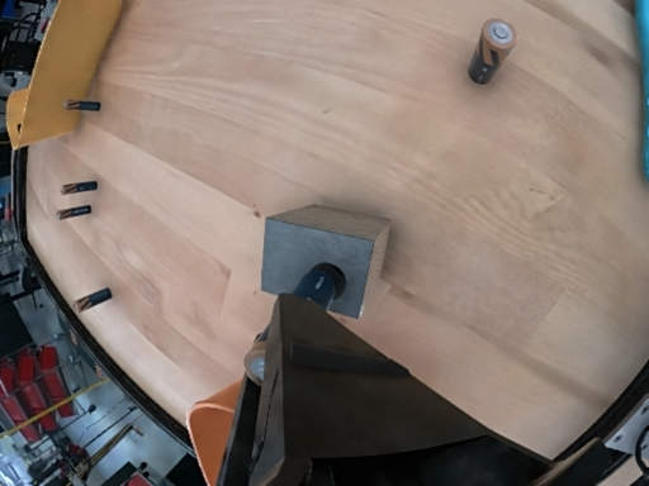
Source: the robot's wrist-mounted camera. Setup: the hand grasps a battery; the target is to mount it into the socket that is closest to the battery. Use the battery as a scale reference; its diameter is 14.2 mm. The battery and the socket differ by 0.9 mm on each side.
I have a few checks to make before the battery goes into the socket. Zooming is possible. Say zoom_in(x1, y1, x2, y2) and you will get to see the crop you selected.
zoom_in(250, 230, 380, 360)
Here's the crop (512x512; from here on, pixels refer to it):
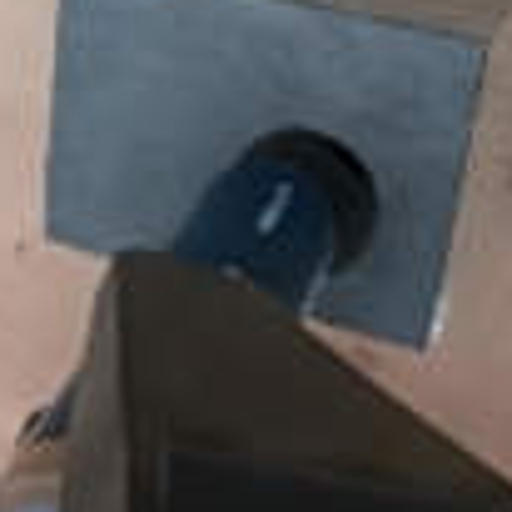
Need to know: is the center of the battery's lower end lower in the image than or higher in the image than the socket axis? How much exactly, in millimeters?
lower, 1.1 mm
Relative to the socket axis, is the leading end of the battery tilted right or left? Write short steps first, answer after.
Leading end at [266, 225]
10 mm back along its center line: [239, 274]
If it were straight, that would be at [228, 265]
The difference has a component of 10.9 px right
At about 10.42 px/mm, that's 10.9 / 10.42 = 1.0 mm
Its rear end leans asin(1.0 / 10) = 6° that way, so its leading end points left
So: left
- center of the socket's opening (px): [302, 204]
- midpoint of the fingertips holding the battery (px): [136, 365]
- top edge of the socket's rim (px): [302, 127]
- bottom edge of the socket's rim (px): [301, 278]
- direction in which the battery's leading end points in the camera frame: [0.23, -0.30, 0.93]
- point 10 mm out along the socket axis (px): [267, 242]
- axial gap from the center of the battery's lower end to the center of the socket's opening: 3.6 mm
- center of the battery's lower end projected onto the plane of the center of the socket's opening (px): [279, 212]
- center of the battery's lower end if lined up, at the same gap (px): [290, 217]
